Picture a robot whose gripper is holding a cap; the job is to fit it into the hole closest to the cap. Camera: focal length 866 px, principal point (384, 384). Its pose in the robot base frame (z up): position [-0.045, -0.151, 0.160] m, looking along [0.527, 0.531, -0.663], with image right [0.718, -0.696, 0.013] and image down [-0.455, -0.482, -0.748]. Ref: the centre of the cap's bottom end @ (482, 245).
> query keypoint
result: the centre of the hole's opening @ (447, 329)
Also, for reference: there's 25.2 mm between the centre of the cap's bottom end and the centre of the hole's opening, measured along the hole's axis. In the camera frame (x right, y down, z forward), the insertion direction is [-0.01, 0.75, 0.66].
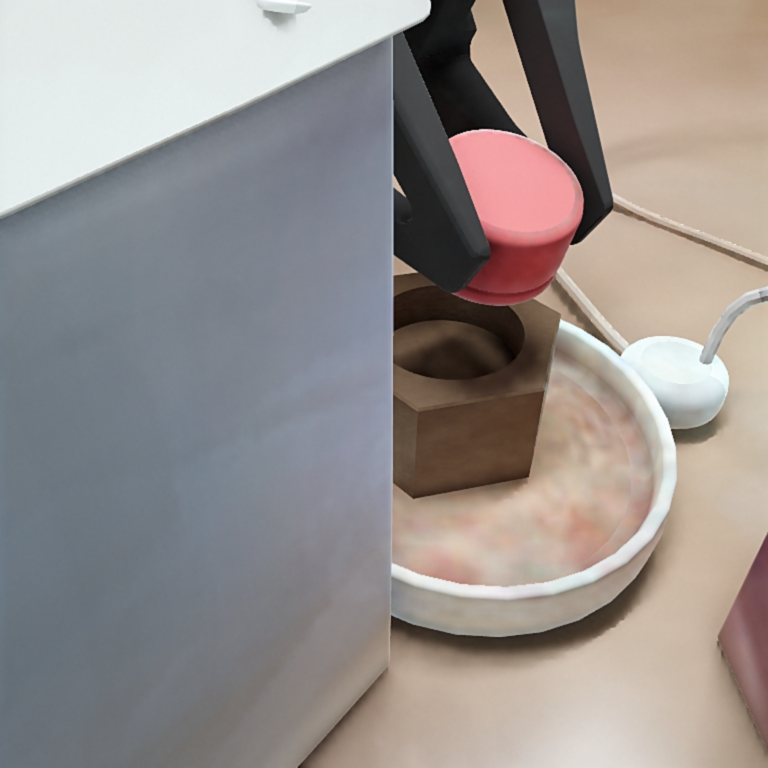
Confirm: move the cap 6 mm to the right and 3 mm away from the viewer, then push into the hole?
No. That move goes the wrong way. Tilt the cap's tail end 12 deg to the left and 13 deg away from the viewer, pivoting on its lower end. Move the cap 6 mm to the left and 3 mm away from the viewer. Then slide it straight in.
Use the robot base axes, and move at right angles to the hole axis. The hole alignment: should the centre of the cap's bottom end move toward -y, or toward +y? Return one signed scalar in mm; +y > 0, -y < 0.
7
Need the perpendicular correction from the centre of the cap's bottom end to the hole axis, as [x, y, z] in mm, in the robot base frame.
[-1.0, 6.7, 0.0]
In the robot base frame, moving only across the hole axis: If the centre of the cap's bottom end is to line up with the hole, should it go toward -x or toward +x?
-x
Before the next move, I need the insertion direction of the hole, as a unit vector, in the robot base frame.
[0.00, 0.00, -1.00]
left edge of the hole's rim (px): (371, 322)
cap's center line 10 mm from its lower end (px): (496, 211)
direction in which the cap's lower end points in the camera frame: [-0.19, 0.56, 0.81]
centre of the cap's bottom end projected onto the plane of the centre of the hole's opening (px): (472, 340)
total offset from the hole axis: 7 mm
